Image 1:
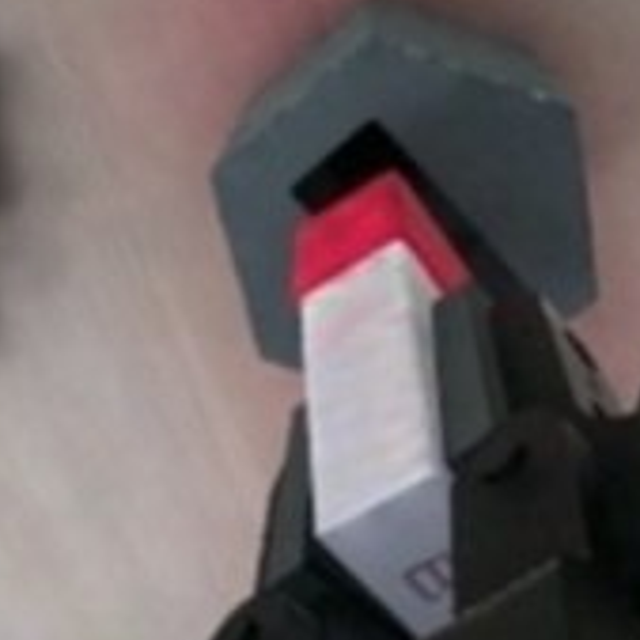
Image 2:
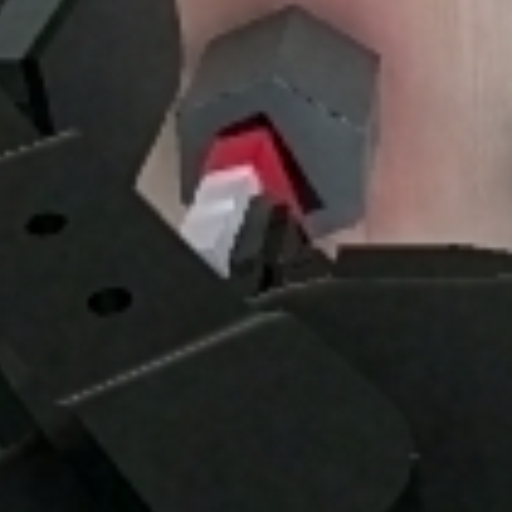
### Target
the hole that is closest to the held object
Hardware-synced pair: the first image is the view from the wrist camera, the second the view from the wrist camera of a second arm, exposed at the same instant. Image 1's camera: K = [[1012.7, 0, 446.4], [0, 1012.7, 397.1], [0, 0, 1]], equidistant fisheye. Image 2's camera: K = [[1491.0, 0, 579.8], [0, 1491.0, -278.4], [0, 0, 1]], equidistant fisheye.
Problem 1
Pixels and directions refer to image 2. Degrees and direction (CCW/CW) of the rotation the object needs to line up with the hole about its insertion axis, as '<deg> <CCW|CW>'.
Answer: 8 CCW
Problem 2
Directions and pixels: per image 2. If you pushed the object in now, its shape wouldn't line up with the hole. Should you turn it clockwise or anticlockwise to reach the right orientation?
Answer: Turn it anticlockwise.
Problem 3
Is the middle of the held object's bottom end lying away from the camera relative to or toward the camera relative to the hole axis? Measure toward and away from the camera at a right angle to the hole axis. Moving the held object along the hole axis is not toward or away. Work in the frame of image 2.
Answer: toward
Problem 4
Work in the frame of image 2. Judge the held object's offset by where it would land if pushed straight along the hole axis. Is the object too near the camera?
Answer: Yes
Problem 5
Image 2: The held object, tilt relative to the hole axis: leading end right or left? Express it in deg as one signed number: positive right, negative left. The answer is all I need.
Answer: +3
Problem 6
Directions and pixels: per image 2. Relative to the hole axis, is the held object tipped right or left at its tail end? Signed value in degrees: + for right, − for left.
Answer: -3
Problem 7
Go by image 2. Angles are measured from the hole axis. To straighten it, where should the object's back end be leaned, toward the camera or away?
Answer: It should be leaned away from the camera.
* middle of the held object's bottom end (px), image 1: (414, 293)
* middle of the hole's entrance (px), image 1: (410, 239)
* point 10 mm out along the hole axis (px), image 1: (411, 263)
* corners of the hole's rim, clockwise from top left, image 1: (286, 190), (373, 115), (527, 287), (443, 351)
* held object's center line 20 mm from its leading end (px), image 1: (425, 364)
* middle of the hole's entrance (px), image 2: (270, 169)
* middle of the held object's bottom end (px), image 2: (263, 187)
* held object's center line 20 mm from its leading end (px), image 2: (250, 219)
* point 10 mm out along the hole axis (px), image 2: (265, 186)
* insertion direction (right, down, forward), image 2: [-0.02, -0.26, 0.96]
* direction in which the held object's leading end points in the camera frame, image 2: [0.00, -0.20, 0.98]
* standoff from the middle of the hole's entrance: 15 mm
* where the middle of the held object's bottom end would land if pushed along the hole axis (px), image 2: (271, 161)
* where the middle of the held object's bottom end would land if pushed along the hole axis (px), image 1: (411, 255)
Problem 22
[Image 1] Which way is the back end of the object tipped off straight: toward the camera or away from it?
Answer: The back end is tipped away from the camera.
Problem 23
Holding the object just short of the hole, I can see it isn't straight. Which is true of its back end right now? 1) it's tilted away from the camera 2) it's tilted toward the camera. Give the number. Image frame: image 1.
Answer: 1
